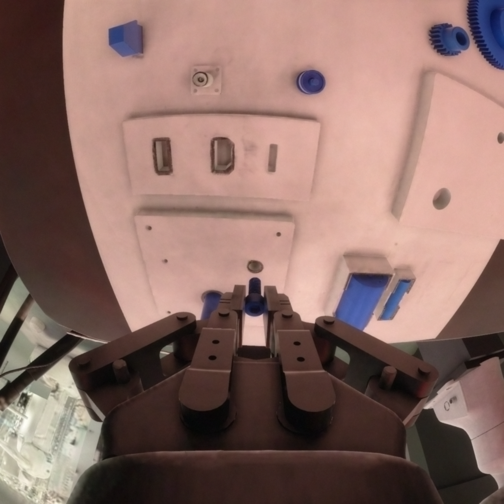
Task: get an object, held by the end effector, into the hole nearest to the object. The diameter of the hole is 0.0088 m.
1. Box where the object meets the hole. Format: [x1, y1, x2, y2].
[220, 250, 320, 350]
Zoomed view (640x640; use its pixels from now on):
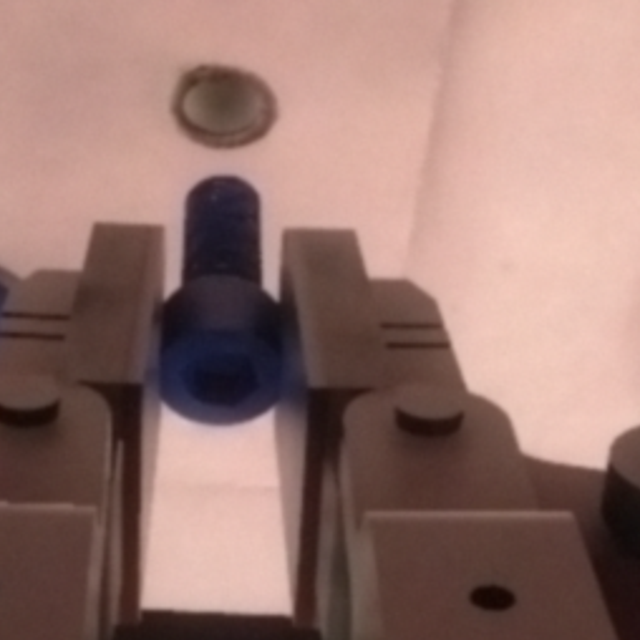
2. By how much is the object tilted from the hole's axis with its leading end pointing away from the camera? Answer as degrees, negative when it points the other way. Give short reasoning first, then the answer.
If it were straight, the object would be seen about 43° from end-on
It's seen about 36° from end-on
Its tail end leans 43 - 36 = 7° closer to the camera, so its leading end points farther from the camera
=> 7
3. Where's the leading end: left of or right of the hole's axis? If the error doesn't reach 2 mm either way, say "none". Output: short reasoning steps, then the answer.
Leading end at [222, 203], hole at [221, 107]
Gap along the axis ≈ 15.9 mm
Pushed straight in, it lands at [225, 108]
Its miss has a component of 3.4 px right
Scale that way ≈ 8.73 px/mm
Offset = 3.4 / 8.73 = 0.4 mm
=> none
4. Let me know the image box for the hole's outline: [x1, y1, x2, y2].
[184, 77, 260, 137]
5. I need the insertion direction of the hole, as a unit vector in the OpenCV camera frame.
[0.03, -0.59, 0.81]
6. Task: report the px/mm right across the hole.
8.7
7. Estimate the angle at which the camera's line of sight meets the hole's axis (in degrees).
40
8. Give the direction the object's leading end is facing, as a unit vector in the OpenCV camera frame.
[0.02, -0.49, 0.87]
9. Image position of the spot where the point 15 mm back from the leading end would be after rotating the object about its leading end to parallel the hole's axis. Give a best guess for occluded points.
[219, 304]
